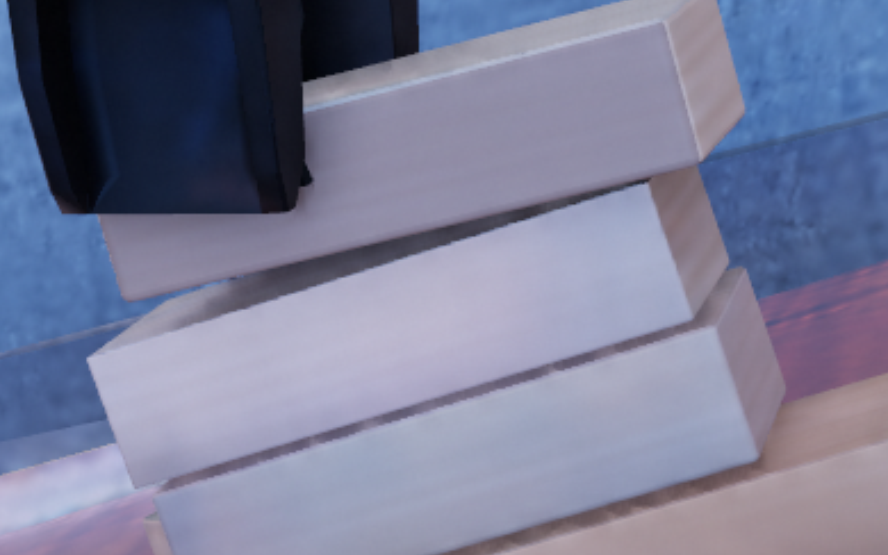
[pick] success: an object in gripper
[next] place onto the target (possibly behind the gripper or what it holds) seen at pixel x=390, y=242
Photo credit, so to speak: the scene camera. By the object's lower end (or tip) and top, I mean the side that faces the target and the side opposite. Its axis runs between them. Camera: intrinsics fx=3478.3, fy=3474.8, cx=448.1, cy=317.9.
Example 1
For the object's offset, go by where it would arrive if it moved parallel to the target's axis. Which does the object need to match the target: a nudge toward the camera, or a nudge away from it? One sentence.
It needs a nudge away from the camera.
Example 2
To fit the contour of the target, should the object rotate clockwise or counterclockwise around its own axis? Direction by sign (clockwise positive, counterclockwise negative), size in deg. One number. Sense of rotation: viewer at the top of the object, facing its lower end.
-2
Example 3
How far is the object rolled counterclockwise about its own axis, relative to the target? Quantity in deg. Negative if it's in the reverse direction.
-2
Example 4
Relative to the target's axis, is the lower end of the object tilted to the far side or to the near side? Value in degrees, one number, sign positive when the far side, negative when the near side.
+1
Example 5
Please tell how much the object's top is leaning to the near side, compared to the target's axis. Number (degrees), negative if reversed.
+1
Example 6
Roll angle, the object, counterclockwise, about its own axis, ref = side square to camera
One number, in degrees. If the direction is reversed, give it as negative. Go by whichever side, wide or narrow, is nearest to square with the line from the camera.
-16
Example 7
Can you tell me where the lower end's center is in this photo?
[439, 208]
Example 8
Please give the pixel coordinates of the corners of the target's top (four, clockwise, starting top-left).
[80, 360], [162, 297], [689, 129], [649, 181]
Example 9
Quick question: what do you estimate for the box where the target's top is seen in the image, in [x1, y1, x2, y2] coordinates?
[80, 129, 689, 360]
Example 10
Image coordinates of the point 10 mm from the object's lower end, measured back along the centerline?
[413, 114]
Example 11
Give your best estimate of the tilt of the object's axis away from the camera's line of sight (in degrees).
83°
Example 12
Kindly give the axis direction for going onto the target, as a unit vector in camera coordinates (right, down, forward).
[0.33, 0.93, 0.15]
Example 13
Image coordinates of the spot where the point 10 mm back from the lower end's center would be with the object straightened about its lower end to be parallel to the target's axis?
[407, 116]
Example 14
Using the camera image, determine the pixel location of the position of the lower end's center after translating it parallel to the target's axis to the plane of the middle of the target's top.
[446, 228]
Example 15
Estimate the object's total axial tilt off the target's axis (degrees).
4°
